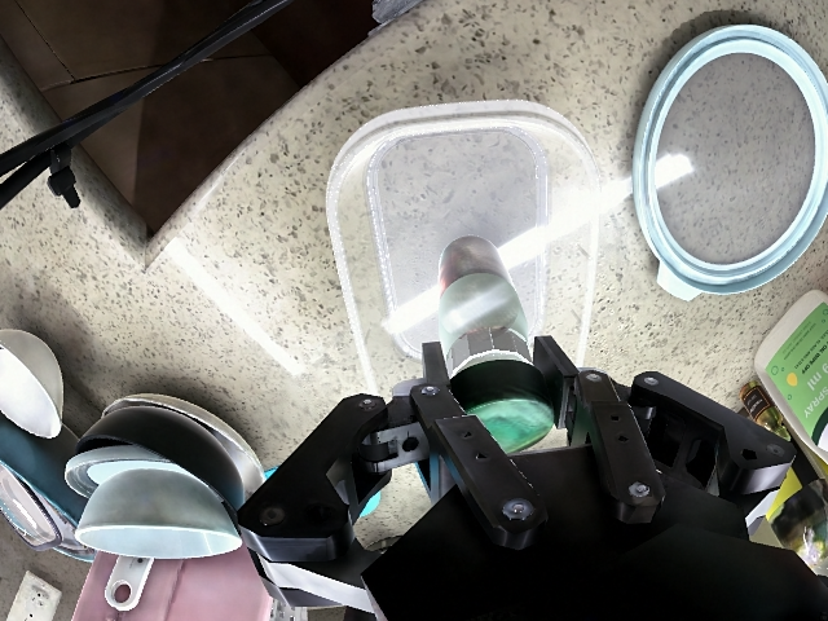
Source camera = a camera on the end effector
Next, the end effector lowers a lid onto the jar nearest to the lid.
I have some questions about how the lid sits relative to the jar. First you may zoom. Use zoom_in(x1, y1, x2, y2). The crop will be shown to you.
zoom_in(370, 280, 550, 460)
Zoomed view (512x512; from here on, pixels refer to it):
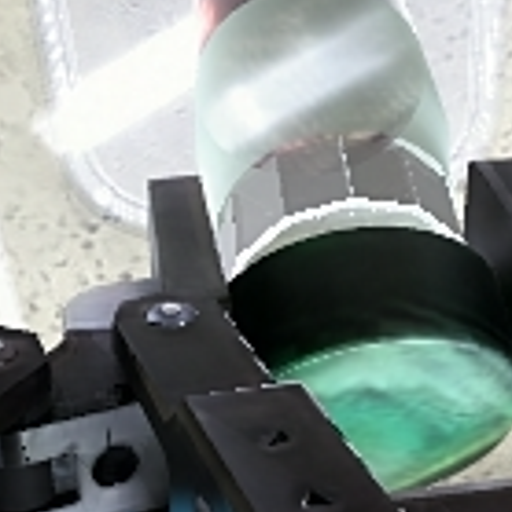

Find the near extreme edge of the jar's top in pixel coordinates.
(332, 201)

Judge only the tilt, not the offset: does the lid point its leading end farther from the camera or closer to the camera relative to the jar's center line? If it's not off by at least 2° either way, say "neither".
closer

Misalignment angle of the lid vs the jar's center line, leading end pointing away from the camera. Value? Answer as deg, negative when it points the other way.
-8.7

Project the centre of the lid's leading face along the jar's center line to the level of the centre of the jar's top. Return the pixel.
(344, 282)

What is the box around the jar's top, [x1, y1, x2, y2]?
[225, 198, 473, 380]

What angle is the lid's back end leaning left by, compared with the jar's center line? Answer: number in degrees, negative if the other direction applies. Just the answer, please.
-1.0

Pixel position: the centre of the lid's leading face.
(351, 324)

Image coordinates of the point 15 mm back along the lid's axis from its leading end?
(370, 416)

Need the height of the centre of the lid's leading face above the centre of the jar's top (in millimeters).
8 mm

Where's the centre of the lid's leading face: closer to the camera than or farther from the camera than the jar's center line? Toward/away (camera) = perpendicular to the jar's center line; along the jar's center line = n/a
closer

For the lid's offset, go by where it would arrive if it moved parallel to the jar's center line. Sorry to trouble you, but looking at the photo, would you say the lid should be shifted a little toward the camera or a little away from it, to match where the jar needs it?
away

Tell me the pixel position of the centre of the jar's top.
(350, 296)

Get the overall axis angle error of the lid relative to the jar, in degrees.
8.8°
